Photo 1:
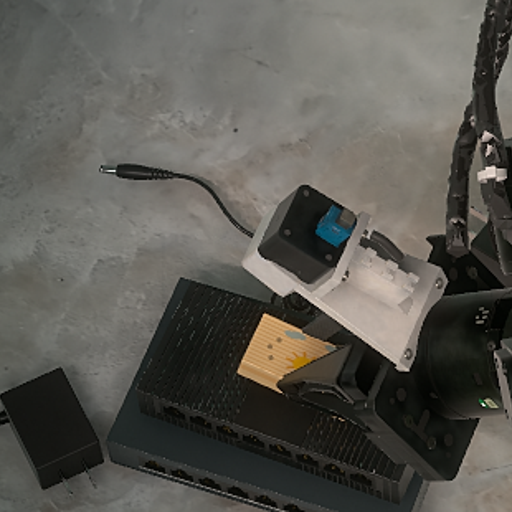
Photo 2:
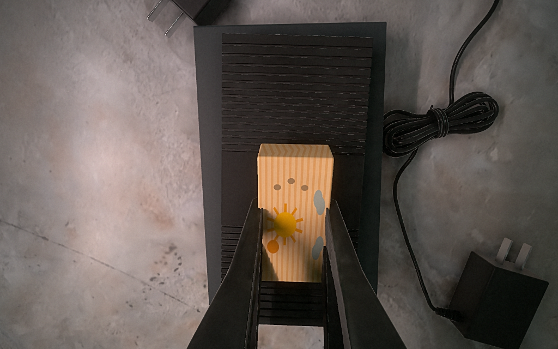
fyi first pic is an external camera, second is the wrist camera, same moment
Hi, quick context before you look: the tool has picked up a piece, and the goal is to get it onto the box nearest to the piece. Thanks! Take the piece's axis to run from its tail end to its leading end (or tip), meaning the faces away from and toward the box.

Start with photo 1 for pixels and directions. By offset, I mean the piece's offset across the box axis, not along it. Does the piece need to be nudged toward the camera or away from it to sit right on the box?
Away from it

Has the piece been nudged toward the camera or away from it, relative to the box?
Toward it

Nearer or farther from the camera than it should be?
nearer

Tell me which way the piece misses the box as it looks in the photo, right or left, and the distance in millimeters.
Right, 4.5 millimeters

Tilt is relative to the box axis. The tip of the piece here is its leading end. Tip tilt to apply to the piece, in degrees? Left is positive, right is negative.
-12°

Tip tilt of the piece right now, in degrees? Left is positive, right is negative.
+12°

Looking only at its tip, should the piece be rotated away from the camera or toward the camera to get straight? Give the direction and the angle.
Toward the camera, 7°

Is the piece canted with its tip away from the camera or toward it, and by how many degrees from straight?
Tip away from the camera, 7°
